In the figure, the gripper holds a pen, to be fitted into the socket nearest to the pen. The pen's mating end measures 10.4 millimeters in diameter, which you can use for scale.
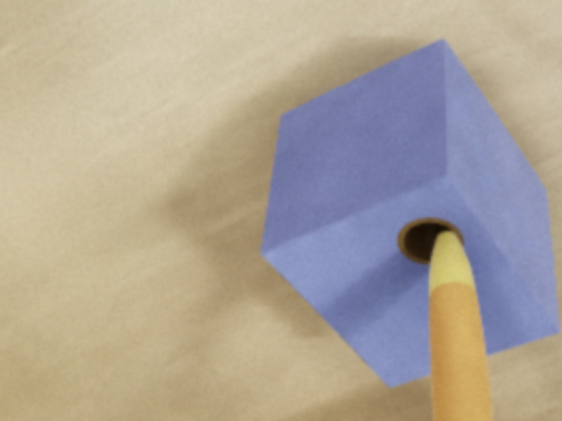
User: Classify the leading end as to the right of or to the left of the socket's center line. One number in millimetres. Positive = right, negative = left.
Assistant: 3.4
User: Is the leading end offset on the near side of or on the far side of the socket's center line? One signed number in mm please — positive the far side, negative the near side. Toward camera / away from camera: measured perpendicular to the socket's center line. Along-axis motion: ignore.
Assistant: -2.9
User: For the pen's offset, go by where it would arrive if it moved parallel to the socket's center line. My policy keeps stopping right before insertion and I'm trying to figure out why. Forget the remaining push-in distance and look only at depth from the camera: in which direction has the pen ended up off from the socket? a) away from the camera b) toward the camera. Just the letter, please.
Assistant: b
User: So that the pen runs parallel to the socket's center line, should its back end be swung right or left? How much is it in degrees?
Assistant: 4° left
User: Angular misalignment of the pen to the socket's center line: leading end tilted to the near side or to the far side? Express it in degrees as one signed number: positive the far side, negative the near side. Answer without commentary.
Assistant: -3
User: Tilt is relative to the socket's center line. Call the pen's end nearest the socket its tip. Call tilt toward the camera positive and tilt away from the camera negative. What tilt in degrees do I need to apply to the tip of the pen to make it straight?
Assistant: -3°
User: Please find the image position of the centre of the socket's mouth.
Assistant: [430, 241]
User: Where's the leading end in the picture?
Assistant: [446, 237]
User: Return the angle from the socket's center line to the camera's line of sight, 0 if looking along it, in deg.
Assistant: 44
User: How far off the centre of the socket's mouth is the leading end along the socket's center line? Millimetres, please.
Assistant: 1.5 mm
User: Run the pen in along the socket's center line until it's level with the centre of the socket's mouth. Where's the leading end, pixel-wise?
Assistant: [446, 232]
